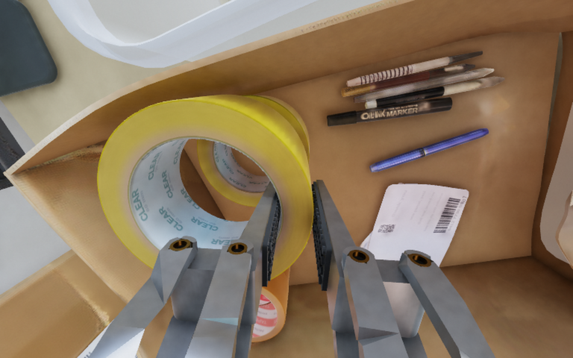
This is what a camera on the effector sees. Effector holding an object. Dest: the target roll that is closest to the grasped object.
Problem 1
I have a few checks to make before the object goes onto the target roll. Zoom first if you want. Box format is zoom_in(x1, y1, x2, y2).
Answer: zoom_in(140, 40, 410, 310)
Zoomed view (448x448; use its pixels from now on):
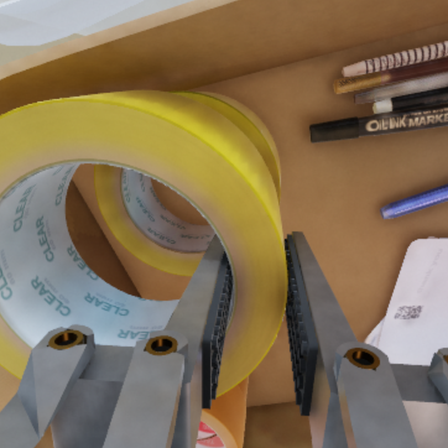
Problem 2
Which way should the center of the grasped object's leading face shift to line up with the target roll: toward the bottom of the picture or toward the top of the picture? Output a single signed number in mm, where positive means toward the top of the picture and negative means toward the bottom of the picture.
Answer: -1.2
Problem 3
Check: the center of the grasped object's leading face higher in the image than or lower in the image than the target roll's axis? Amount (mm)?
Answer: Higher, 1.2 mm
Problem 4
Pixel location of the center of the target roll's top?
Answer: (185, 192)
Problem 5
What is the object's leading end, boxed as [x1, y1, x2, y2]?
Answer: [35, 90, 278, 320]
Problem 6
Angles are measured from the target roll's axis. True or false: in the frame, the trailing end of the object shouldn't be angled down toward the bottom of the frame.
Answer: True
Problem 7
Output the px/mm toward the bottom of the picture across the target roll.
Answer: 1.5
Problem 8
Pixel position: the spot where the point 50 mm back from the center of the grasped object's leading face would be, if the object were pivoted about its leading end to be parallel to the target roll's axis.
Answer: (113, 265)
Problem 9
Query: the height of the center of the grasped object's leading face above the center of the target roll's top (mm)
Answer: 60.1 mm
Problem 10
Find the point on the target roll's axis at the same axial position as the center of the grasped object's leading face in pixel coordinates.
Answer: (155, 223)
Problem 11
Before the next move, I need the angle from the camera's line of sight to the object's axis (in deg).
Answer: 26.8°
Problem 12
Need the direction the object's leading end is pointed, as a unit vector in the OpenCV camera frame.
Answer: [0.05, -0.39, 0.92]
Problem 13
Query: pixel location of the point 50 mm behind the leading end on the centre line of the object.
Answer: (120, 271)
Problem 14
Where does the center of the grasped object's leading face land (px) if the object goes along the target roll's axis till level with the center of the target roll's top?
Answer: (186, 190)
